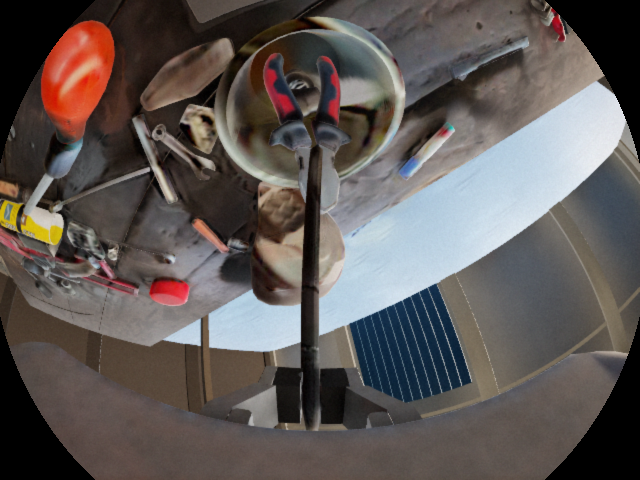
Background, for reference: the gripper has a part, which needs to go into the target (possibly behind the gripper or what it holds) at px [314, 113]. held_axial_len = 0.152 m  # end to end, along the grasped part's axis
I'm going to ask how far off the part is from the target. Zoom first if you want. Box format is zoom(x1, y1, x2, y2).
zoom(170, 0, 500, 330)
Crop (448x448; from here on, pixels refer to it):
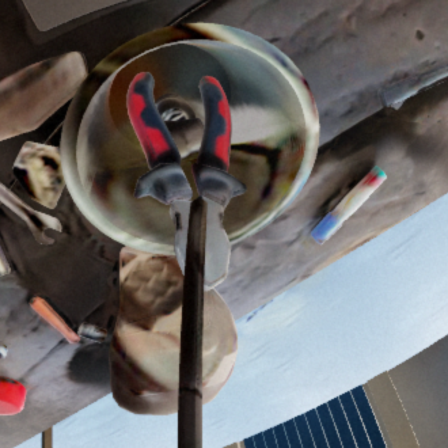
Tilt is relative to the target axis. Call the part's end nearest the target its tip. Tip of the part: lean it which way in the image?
Left
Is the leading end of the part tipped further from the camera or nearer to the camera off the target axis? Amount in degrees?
Nearer, 9°
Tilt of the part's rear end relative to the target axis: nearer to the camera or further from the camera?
Further
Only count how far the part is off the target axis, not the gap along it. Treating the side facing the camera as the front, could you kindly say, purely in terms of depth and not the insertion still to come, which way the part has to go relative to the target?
Toward the front
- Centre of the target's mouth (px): [196, 154]
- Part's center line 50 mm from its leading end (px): [196, 306]
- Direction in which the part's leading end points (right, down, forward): [0.01, -0.92, 0.40]
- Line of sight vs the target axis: 24°
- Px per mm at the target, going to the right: 2.5
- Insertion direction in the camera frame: [-0.19, -0.80, 0.57]
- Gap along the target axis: 4.0 mm
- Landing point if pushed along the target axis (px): [197, 200]
